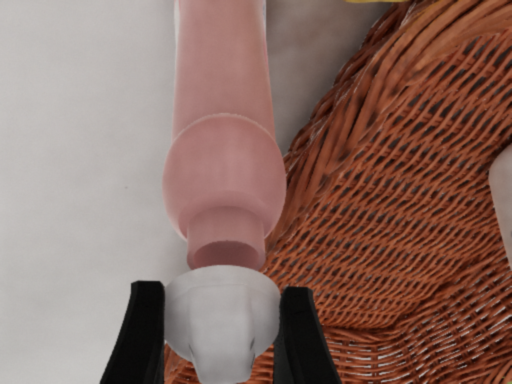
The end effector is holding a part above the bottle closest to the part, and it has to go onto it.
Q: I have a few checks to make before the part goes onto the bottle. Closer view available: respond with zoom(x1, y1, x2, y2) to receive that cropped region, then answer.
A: zoom(130, 174, 340, 384)
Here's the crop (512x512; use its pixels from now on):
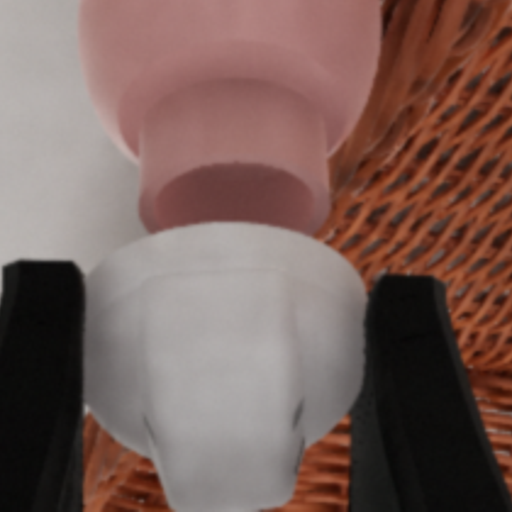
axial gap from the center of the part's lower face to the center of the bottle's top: 9.0 mm
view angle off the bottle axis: 57 deg
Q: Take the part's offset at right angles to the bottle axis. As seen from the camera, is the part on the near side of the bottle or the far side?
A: far
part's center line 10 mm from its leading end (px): (224, 398)
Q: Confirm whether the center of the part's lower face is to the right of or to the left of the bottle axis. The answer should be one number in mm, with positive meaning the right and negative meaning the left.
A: -1.5
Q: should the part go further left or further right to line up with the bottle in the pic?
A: further right
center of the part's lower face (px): (220, 307)
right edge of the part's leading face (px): (366, 300)
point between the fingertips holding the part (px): (224, 317)
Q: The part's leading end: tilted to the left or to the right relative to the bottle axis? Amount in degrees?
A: left, 1 deg
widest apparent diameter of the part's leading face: 294 px
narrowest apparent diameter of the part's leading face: 170 px
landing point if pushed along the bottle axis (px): (219, 227)
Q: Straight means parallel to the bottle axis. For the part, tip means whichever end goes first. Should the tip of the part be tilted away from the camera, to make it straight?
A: No
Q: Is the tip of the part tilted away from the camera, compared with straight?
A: Yes
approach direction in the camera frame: [-0.05, -0.77, 0.64]
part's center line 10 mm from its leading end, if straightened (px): (222, 403)
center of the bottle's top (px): (234, 209)
